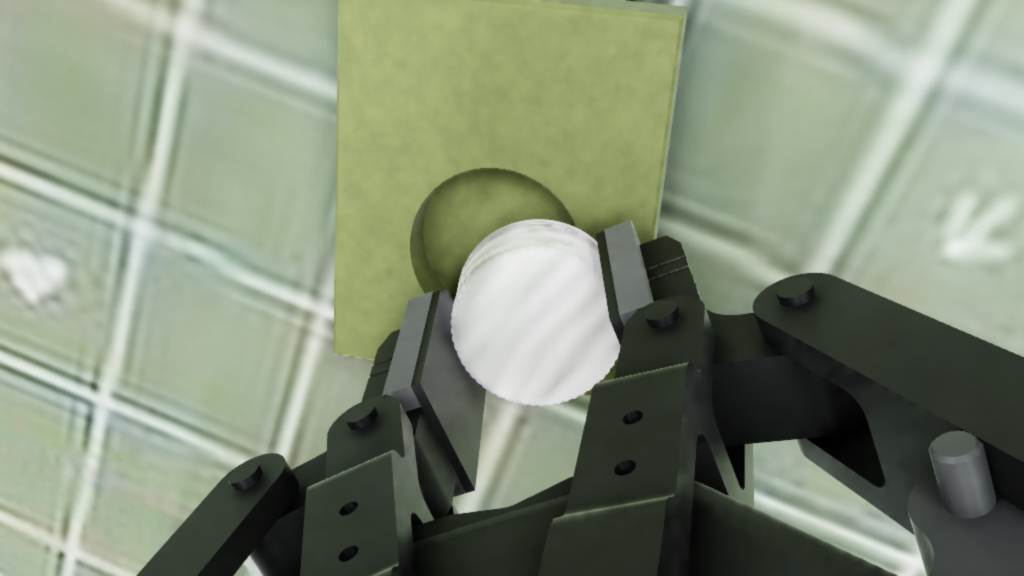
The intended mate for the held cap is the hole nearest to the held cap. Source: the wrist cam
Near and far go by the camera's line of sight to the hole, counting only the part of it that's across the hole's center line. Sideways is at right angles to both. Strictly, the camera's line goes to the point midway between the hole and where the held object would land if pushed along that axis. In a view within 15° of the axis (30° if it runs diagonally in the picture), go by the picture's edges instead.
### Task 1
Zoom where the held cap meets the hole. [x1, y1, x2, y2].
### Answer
[300, 0, 790, 490]
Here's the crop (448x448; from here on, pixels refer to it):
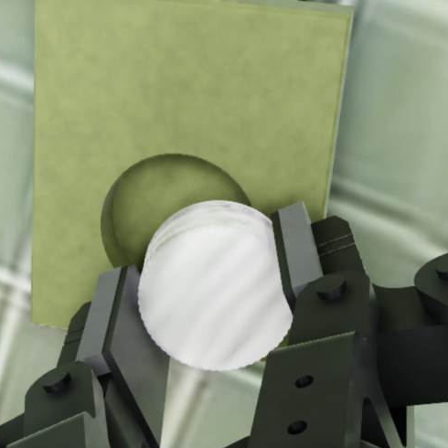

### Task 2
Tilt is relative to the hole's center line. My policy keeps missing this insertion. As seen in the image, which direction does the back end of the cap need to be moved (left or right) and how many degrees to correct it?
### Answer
Left, 8 degrees

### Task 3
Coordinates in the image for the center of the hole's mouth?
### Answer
(177, 232)

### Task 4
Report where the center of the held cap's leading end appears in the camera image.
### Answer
(218, 271)

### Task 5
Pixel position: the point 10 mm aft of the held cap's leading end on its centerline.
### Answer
(217, 290)

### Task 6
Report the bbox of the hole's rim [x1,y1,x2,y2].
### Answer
[100, 154, 257, 306]

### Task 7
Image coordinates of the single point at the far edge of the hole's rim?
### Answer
(141, 294)

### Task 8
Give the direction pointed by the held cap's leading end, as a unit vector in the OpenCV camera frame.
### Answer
[0.05, -0.37, 0.93]

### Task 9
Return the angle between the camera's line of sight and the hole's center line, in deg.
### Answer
22

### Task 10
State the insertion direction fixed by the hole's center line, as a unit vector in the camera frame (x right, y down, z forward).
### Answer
[0.20, -0.34, 0.92]

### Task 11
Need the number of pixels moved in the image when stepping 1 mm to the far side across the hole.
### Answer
4.2

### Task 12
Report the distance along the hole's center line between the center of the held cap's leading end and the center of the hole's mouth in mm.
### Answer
8.6 mm

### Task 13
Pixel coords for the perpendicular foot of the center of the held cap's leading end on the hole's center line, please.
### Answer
(169, 245)

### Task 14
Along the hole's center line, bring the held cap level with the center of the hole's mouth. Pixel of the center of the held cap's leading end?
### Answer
(225, 257)

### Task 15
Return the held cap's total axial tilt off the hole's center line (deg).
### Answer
9
